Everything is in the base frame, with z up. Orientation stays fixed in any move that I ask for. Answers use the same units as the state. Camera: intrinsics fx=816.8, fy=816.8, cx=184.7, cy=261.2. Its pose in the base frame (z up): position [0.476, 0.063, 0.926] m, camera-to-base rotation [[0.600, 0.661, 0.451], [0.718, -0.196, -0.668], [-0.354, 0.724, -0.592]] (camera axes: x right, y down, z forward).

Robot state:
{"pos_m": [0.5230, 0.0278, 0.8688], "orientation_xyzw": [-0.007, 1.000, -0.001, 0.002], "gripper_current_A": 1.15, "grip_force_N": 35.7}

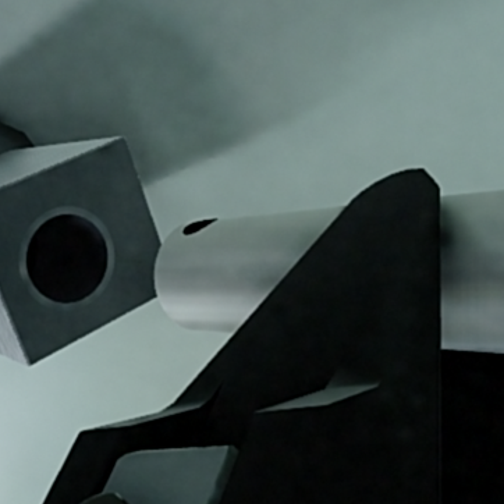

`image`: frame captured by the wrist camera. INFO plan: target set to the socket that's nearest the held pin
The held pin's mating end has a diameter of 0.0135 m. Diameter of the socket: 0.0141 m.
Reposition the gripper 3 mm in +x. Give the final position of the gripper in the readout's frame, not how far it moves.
[0.5260, 0.0278, 0.8688]

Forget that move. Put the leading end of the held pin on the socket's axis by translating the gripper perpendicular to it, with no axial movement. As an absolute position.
[0.5225, 0.0276, 0.8693]
